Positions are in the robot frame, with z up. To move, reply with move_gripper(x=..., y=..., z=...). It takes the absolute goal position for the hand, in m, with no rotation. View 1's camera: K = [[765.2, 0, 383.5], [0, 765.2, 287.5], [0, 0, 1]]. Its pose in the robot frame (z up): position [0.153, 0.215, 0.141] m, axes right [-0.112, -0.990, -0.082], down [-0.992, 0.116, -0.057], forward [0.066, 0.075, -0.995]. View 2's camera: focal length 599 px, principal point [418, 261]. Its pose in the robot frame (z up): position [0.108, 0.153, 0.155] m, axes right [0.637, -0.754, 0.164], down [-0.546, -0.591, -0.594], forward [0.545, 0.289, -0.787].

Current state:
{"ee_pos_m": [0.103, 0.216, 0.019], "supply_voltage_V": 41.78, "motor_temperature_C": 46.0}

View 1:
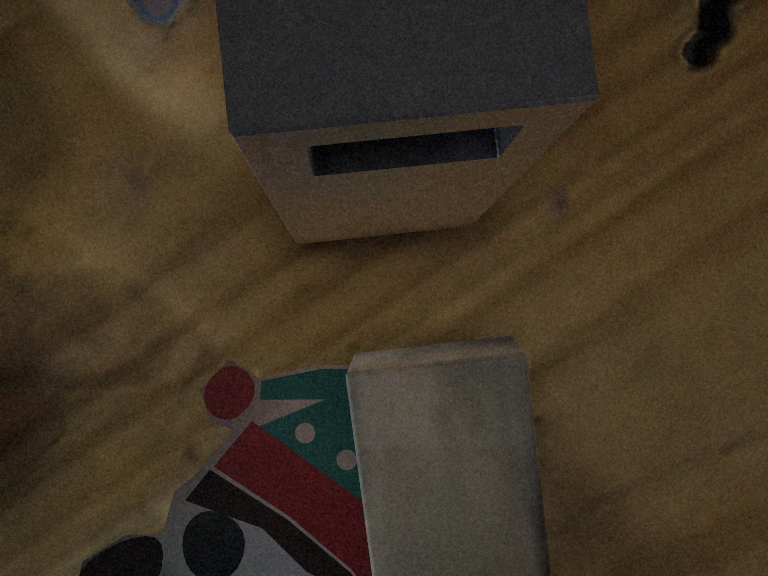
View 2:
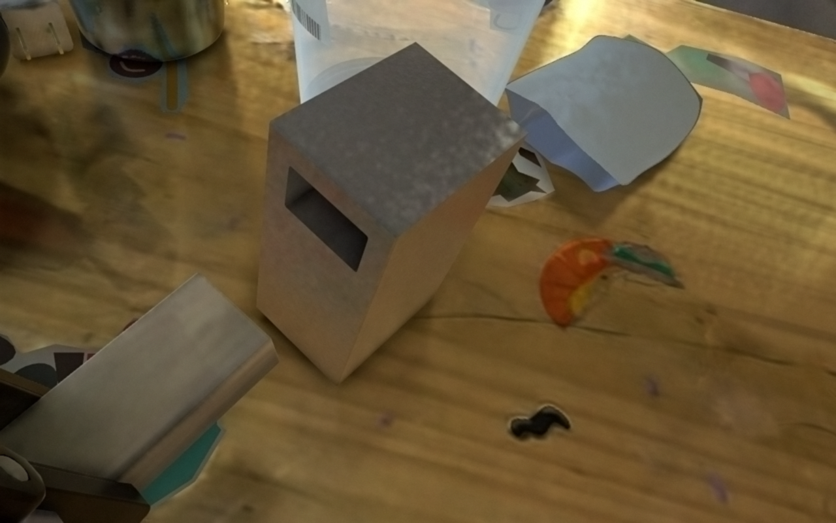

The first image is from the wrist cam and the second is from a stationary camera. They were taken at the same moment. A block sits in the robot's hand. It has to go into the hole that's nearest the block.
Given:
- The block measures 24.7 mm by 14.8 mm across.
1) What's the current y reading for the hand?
0.216
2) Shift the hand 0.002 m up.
move_gripper(x=0.103, y=0.216, z=0.021)
